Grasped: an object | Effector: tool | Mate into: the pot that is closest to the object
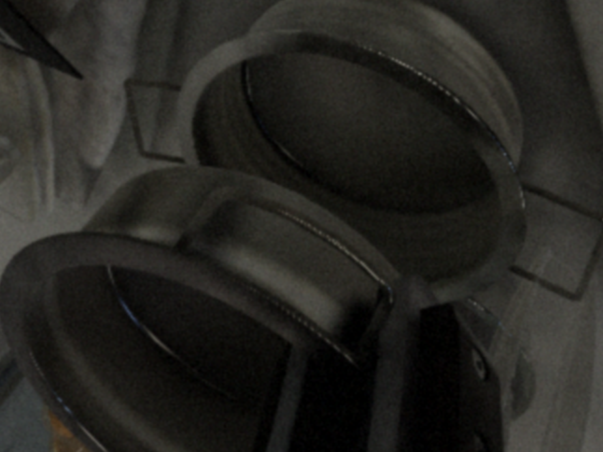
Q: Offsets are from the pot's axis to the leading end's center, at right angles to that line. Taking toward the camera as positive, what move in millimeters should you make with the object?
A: 4 mm
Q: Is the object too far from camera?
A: Yes
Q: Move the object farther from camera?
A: No
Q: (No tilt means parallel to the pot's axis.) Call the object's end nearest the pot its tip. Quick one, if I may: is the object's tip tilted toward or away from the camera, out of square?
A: Away
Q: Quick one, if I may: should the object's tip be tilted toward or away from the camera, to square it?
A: Toward
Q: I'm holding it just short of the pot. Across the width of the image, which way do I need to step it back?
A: To the right.
